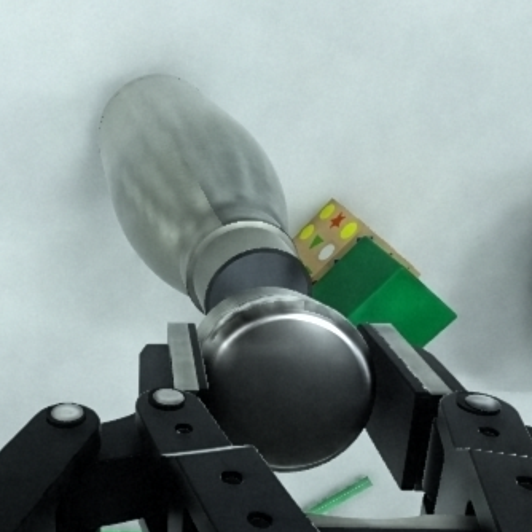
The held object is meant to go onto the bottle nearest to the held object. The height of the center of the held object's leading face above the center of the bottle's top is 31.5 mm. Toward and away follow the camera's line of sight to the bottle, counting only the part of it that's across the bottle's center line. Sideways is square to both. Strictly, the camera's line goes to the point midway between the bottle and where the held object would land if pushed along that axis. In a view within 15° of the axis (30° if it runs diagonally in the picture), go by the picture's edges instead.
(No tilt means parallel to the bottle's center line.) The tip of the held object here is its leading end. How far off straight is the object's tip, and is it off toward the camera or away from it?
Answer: 19°, away from the camera

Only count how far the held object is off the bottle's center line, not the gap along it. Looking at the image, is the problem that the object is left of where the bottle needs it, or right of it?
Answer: It's left of it.

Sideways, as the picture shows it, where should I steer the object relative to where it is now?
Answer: Further right

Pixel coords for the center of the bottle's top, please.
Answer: [258, 299]

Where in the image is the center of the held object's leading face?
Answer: [265, 363]

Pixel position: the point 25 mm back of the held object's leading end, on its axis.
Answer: [287, 388]

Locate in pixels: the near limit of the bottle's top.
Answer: [233, 256]

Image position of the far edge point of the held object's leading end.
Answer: [305, 427]

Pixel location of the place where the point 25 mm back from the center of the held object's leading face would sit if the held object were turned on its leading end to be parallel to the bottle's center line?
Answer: [297, 422]

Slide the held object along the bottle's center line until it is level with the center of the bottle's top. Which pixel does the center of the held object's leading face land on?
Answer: [235, 309]
